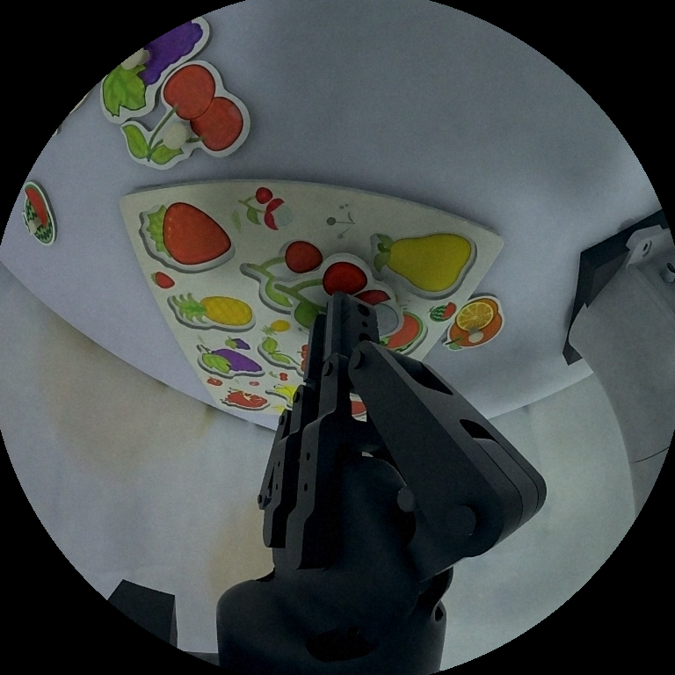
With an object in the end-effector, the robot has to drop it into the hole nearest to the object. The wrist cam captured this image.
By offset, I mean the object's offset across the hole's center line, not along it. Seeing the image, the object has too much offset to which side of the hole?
The right
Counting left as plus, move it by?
22.0 mm
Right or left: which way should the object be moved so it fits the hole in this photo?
left
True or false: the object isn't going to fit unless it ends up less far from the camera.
False
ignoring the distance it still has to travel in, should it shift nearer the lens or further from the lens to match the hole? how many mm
further from the lens, 4.1 mm
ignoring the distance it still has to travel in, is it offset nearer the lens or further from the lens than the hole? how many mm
nearer the lens, 4.1 mm
